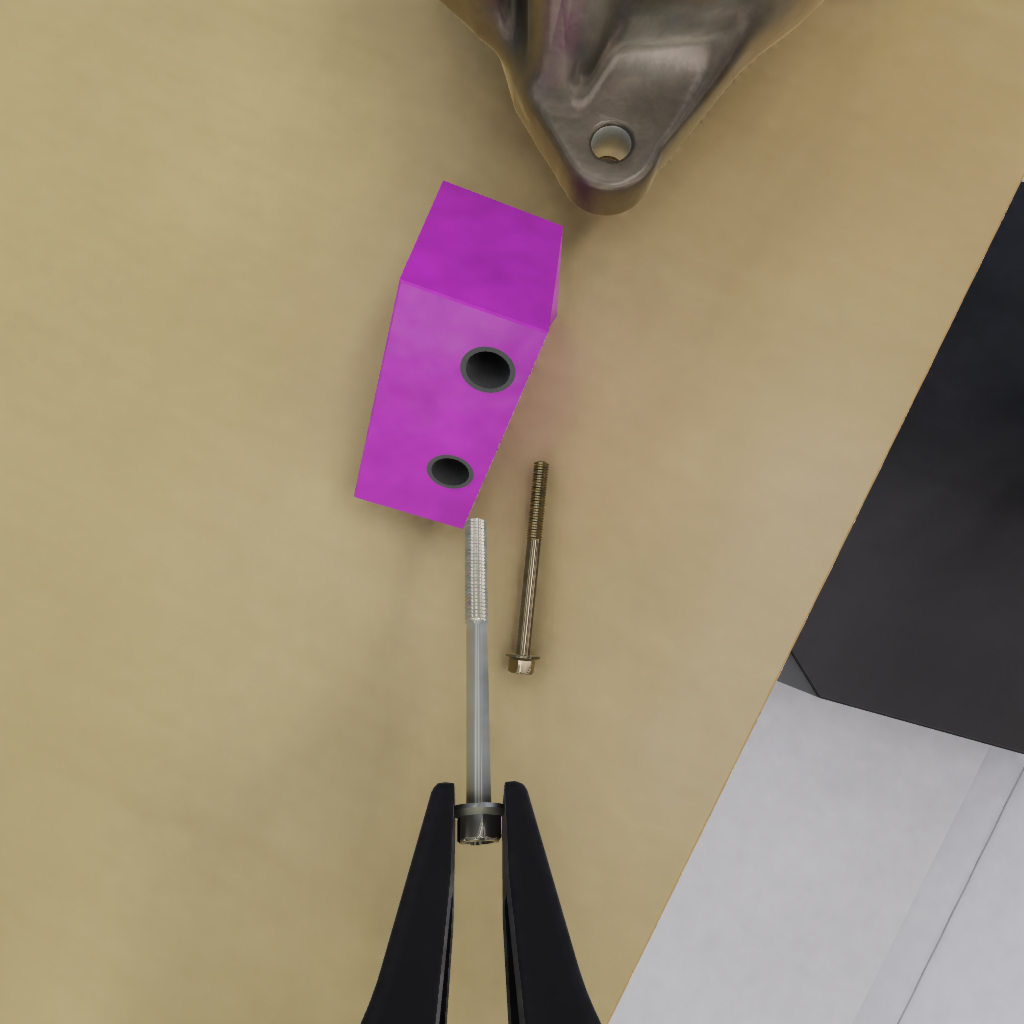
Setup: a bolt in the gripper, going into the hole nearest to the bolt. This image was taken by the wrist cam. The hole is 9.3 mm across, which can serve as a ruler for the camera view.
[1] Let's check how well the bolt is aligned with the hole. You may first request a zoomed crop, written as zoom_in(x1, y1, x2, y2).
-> zoom_in(370, 410, 620, 660)
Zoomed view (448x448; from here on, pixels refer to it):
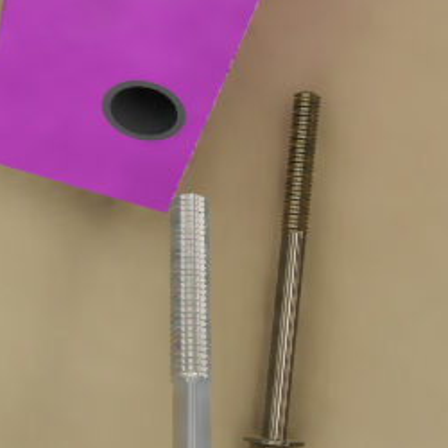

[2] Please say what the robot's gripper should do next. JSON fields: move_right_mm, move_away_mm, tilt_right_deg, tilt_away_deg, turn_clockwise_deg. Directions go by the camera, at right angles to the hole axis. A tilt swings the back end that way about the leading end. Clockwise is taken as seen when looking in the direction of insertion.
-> {"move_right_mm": -8.2, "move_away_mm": 4.9, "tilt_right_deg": -10, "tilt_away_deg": -6, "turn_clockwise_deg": 0}
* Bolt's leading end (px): [189, 200]
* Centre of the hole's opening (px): [143, 111]
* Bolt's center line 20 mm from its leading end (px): [190, 347]
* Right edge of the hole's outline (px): [177, 119]
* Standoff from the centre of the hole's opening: 17.6 mm
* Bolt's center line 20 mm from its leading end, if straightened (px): [162, 334]
